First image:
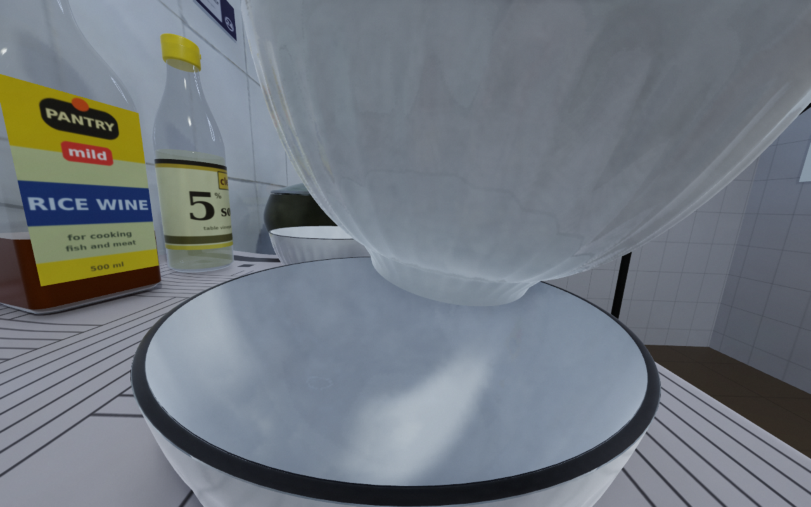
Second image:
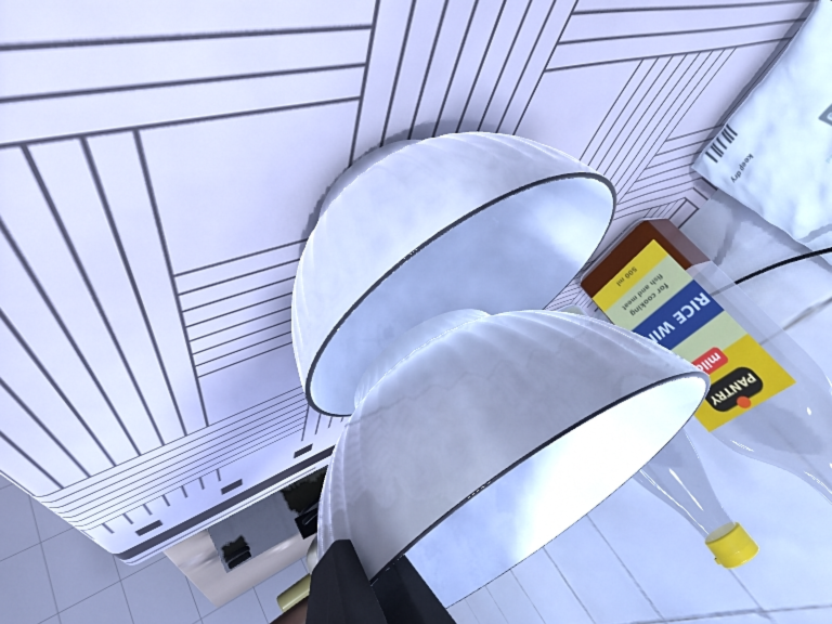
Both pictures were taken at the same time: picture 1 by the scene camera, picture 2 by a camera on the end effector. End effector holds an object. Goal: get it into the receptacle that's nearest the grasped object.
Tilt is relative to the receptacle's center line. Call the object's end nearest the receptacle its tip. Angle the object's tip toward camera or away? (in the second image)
toward
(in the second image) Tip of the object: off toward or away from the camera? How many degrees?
Away, 12°
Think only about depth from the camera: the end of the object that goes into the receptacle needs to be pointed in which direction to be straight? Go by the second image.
Toward the camera
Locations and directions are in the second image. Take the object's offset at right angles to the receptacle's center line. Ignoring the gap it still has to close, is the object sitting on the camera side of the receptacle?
No
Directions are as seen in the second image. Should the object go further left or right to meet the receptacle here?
right
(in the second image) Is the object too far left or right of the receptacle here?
left
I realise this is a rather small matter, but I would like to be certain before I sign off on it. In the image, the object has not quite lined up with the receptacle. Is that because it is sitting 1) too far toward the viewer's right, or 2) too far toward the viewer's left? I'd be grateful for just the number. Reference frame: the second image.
2
